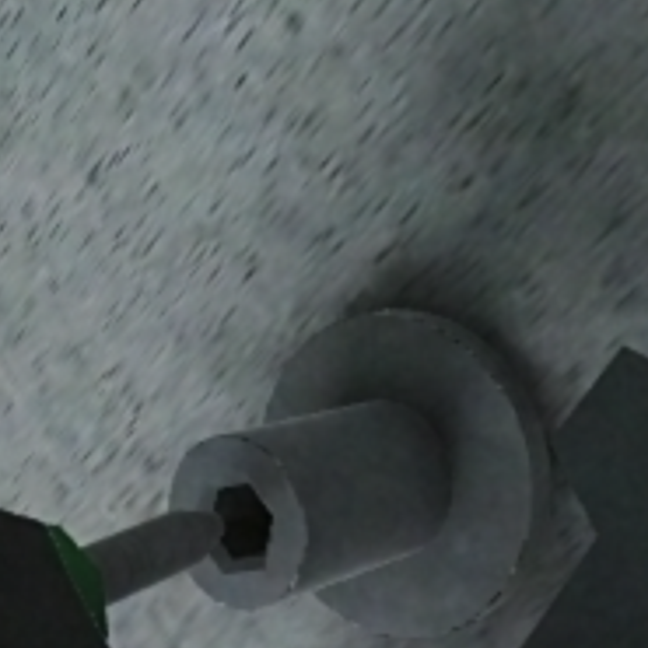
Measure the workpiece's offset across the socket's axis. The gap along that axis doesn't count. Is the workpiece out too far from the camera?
No
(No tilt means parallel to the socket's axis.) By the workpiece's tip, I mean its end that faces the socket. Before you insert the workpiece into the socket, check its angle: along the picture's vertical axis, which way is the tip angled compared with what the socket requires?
Up
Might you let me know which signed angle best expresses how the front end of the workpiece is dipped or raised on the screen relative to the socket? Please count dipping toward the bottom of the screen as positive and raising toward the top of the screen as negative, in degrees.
-4.3°
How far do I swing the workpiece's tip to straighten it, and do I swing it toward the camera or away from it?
5.9°, toward the camera
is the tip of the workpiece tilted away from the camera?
yes
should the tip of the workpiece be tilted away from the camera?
no
